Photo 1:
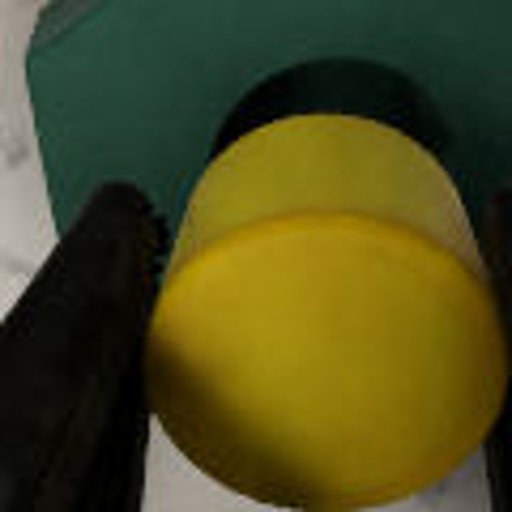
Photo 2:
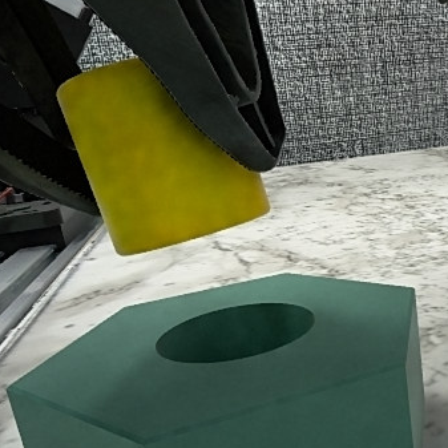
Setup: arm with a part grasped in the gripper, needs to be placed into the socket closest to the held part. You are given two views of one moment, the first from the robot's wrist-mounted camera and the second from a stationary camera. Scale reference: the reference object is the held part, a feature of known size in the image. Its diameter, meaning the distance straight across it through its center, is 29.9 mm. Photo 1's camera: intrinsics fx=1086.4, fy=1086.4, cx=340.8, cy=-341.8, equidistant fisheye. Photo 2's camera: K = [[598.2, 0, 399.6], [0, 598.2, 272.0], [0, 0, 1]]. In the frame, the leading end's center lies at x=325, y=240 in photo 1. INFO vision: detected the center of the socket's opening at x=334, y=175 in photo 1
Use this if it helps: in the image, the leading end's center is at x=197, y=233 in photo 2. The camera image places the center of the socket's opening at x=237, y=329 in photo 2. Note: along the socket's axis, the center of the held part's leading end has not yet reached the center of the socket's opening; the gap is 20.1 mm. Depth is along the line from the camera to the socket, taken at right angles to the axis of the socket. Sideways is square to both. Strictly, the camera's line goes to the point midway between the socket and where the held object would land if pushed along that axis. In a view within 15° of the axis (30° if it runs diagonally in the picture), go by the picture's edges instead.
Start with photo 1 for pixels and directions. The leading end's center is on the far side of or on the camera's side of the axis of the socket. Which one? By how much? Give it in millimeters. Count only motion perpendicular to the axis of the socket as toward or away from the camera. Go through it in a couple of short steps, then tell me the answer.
Photo 1: leading end at x=325, y=240, socket at x=334, y=175
Photo 2: leading end at x=197, y=233, socket at x=237, y=329
Let g be the gap along the axis, d the offset away from photo 1's camera, and s the offset to the right in photo 1
s ≈ -4.3 mm
In photo 1 it looks 5.9 mm out along the axis: 0.4 g + 0.91 d + 0.03 s = 5.9
In photo 2 it looks 19.9 mm out along the axis: 0.94 g - 0.33 d - 0.03 s = 19.9
Solving: g = 20.2 mm, d = -2.3 mm
Final answer: camera's side, 2.3 mm

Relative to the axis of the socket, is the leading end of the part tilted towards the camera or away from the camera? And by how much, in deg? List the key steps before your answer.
Leading end at x=325, y=240
30 mm back along its center line: x=326, y=374
If it were straight, that would be at x=394, y=380
The difference has a component of 31.0 px towards the camera
At about 9.69 px/mm, that's 31.0 / 9.69 = 3.2 mm
Its back end leans asin(3.2 / 30) = 6° that way, so its leading end points away from the camera
Final answer: away, 6 degrees
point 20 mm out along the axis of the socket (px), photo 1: x=370, y=239
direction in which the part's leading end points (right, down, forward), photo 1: [-0.02, 0.14, 0.99]
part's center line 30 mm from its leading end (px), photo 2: x=143, y=78
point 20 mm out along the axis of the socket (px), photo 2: x=220, y=233
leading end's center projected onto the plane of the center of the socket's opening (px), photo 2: x=216, y=329
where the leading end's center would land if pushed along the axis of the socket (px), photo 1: x=295, y=175

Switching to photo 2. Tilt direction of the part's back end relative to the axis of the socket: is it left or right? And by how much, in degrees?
left, 8 degrees
